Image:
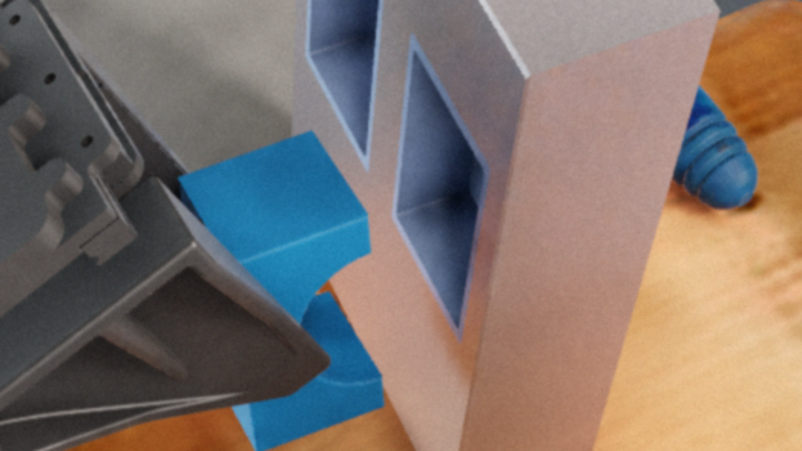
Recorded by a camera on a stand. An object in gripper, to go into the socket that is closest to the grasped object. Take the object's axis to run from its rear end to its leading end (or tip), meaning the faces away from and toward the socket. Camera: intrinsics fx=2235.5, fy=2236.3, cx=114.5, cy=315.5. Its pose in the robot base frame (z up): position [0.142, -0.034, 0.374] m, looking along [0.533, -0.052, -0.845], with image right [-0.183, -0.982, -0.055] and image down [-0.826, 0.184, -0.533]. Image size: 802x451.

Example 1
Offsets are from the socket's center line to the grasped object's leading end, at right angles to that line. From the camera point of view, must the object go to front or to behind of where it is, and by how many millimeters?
To front, 5.3 mm
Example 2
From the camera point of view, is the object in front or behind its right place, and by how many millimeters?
Behind, 5.3 mm
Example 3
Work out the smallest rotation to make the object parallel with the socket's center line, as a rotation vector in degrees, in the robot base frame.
[1, 0, 0]
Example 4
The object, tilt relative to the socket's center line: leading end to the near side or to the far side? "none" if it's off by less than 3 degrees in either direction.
none
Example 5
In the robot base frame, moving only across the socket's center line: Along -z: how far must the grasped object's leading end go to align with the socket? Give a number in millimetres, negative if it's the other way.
-9.3
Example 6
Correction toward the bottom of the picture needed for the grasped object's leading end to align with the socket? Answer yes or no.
no
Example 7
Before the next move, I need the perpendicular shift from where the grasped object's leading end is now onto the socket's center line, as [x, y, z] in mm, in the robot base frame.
[5.1, 0.9, 9.3]
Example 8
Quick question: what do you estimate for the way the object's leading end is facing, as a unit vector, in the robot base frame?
[0.18, -0.98, 0.01]
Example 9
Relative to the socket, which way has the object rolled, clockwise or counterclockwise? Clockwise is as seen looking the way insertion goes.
counterclockwise
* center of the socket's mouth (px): (436, 194)
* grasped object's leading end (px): (349, 271)
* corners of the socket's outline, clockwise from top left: (413, 48), (484, 171), (458, 330), (395, 215)
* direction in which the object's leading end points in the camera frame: [0.93, -0.33, 0.14]
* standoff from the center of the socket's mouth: 22.4 mm
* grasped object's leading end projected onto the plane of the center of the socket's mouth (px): (444, 237)
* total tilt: 1 degree
